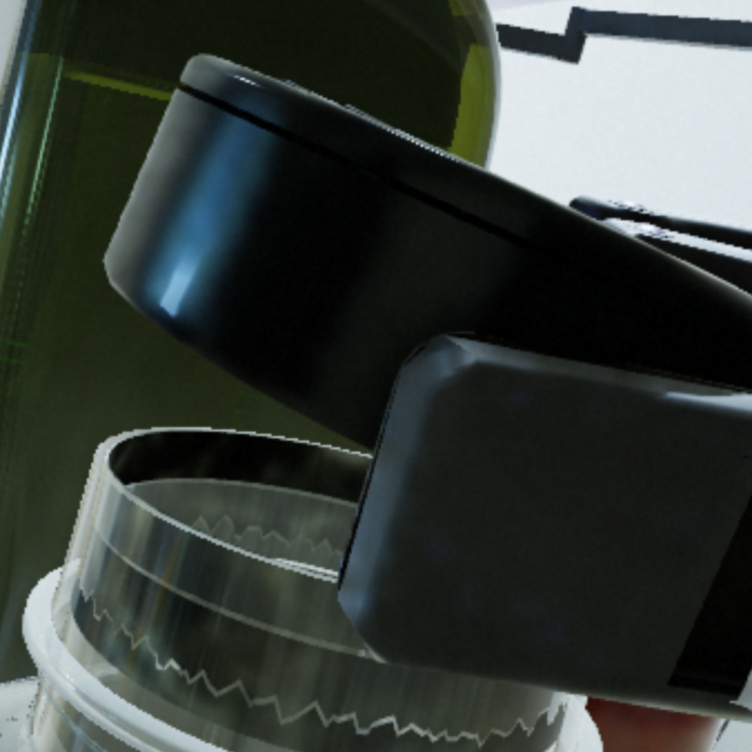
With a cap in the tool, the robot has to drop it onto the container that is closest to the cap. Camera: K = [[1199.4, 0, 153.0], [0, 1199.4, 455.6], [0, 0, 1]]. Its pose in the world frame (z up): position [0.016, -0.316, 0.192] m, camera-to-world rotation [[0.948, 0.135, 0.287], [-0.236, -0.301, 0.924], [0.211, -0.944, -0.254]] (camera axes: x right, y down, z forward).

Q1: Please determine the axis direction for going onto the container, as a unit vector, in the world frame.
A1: [0.00, 0.00, -1.00]

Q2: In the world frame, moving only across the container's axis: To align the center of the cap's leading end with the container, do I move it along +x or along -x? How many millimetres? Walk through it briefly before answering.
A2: Move right ≈ -0.6 mm, along [0.89, -0.46, 0.00]
Move to the far side ≈ 3.4 mm, along [0.46, 0.89, 0.00]
x: -0.6 × 0.89 + 3.4 × 0.46 = 1.0 mm
Answer: 1.0 mm +x

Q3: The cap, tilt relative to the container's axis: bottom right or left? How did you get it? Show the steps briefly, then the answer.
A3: Bottom at [385, 389]
10 mm back along its center line: [437, 286]
If it were straight, that would be at [415, 278]
The difference has a component of 23.6 px right
At about 11.76 px/mm, that's 23.6 / 11.76 = 2.0 mm
Its top leans asin(2.0 / 10) = 12° that way, so its bottom points left
Answer: Left

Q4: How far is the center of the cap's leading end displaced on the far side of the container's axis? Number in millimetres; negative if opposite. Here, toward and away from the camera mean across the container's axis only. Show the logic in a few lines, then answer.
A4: Bottom at [385, 389], container at [348, 500]
Gap along the axis ≈ 11.6 mm
Pushed straight on, it lands at [352, 511]
Its miss has a component of 9.5 px to the near side
Scale that way ≈ 2.76 px/mm
Offset = 9.5 / 2.76 = 3.4 mm
Answer: -3.4

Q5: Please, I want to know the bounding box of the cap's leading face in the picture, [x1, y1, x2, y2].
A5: [100, 258, 681, 552]

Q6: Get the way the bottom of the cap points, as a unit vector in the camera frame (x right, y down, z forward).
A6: [-0.40, 0.87, 0.28]

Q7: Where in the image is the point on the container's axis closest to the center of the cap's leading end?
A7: [380, 381]
